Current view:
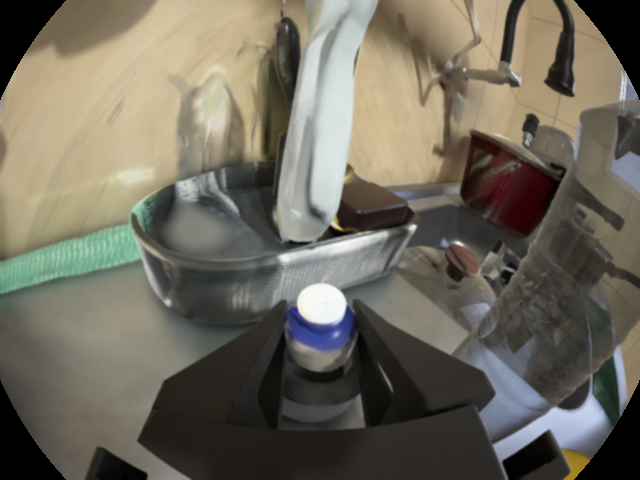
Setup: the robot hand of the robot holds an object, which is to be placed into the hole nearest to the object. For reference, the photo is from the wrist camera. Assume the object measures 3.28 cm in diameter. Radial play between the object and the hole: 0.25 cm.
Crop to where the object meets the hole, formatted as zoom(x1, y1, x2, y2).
zoom(240, 260, 390, 410)
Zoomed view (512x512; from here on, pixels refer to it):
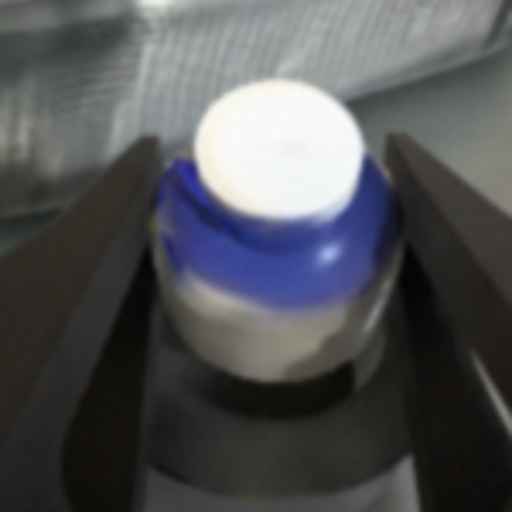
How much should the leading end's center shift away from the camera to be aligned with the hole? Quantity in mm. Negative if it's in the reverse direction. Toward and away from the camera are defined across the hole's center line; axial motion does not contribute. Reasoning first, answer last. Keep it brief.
Leading end at (275, 275), hole at (265, 307)
Gap along the axis ≈ 9.4 mm
Pushed straight in, it lands at (264, 308)
Its miss has a component of 1.1 px nearer to the camera
Scale that way ≈ 5.49 px/mm
Offset = 1.1 / 5.49 = 0.2 mm
Answer: 0.2
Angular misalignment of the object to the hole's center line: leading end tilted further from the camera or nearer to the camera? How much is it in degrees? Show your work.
Leading end at (275, 275)
30 mm back along its center line: (282, 160)
If it were straight, that would be at (319, 136)
The difference has a component of 30.8 px nearer to the camera
At about 6.32 px/mm, that's 30.8 / 6.32 = 4.9 mm
Its rear end leans asin(4.9 / 30) = 9° that way, so its leading end points further from the camera
Answer: further, 9°
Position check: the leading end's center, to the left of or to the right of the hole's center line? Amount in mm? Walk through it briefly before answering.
Leading end at (275, 275), hole at (265, 307)
Gap along the axis ≈ 9.4 mm
Pushed straight in, it lands at (264, 308)
Its miss has a component of 0.2 px to the left
Scale that way ≈ 6.67 px/mm
Offset = 0.2 / 6.67 = 0.0 mm
Answer: 0.0 mm
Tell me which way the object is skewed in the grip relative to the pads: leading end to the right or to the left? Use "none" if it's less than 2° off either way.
none
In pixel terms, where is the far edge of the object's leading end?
(302, 183)
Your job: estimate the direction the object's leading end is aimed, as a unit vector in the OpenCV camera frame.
[-0.02, 0.76, 0.65]
